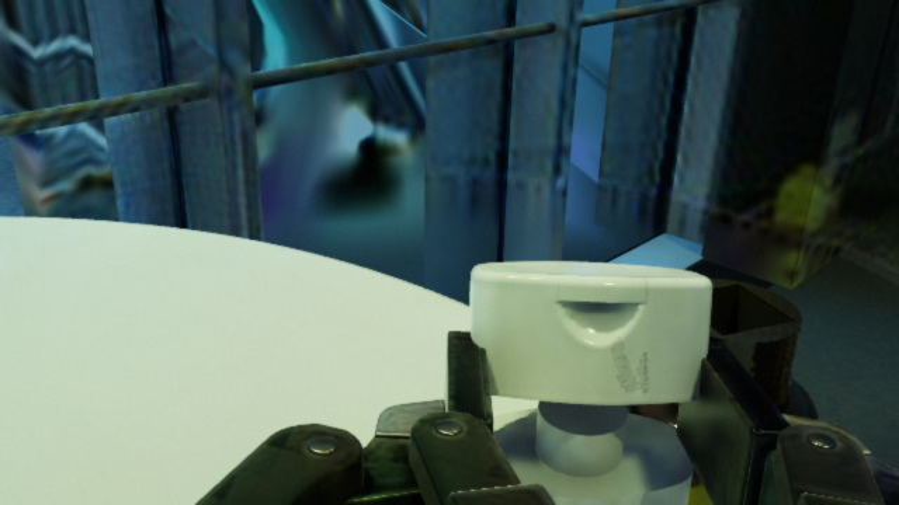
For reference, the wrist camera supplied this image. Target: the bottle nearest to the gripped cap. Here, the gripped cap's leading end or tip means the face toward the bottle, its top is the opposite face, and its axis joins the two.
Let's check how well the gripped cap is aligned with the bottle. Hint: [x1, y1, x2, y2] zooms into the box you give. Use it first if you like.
[340, 135, 710, 505]
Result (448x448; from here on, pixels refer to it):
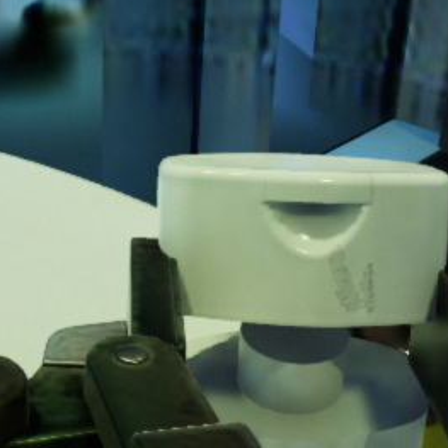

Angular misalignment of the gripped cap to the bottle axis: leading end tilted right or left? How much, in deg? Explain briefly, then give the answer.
Leading end at (295, 302)
20 mm back along its center line: (301, 183)
If it were straight, that would be at (305, 195)
The difference has a component of 5.4 px left
At about 6.34 px/mm, that's 5.4 / 6.34 = 0.9 mm
Its top leans asin(0.9 / 20) = 3° that way, so its leading end points right
Answer: right, 3°

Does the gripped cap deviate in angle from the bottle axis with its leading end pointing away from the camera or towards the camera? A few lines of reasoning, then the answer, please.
If it were straight, the gripped cap would be seen about 57° from end-on
It's seen about 76° from end-on
Its top leans 76 - 57 = 19° away from the camera, so its leading end points towards the camera
Answer: towards
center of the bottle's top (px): (294, 330)
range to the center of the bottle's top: 17.3 cm
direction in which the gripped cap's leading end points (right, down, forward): [-0.03, 1.00, 0.09]
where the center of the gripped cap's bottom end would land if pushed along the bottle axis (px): (293, 331)
